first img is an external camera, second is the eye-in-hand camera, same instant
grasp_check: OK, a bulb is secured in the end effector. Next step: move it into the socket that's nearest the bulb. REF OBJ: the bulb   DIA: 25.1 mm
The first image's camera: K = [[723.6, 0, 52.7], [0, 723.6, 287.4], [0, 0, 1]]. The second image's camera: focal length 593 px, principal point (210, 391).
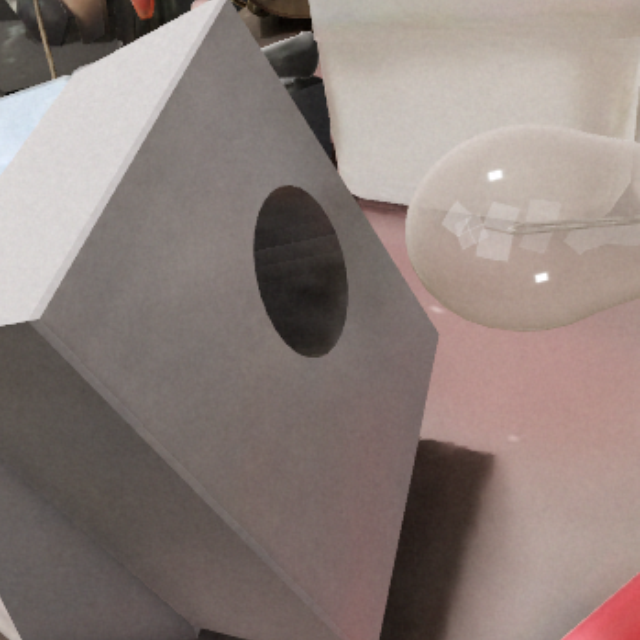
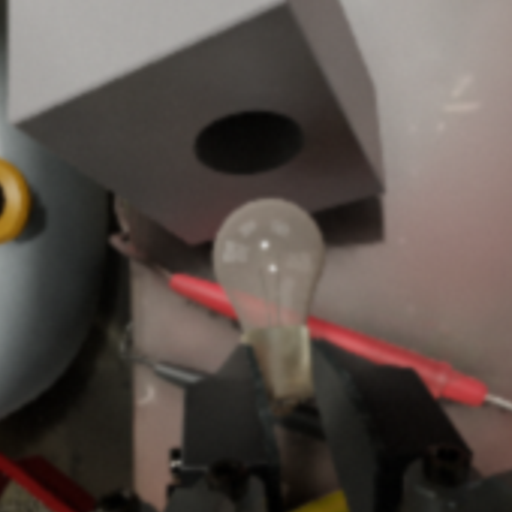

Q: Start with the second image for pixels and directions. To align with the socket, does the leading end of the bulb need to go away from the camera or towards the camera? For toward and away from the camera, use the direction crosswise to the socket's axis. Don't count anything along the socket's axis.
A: Away
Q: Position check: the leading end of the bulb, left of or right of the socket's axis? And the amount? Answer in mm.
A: Right, 2.4 mm
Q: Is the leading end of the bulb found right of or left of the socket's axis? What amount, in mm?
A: Right, 2.4 mm
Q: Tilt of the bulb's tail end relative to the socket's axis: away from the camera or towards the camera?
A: Away
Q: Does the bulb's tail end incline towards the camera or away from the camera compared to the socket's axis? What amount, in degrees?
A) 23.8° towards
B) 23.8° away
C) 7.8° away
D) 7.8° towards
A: C
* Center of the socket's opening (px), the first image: (304, 270)
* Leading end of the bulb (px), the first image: (410, 237)
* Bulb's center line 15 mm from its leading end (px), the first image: (542, 226)
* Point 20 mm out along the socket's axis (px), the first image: (447, 244)
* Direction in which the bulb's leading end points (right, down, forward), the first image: [-0.72, 0.03, 0.70]
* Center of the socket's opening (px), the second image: (248, 145)
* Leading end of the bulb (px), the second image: (263, 202)
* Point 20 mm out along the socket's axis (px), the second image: (254, 226)
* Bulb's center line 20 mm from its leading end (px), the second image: (271, 289)
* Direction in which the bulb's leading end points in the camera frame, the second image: [-0.09, -1.00, 0.03]
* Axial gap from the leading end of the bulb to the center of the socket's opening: 15.0 mm
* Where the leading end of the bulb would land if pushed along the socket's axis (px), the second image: (259, 141)
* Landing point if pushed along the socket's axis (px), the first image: (308, 257)
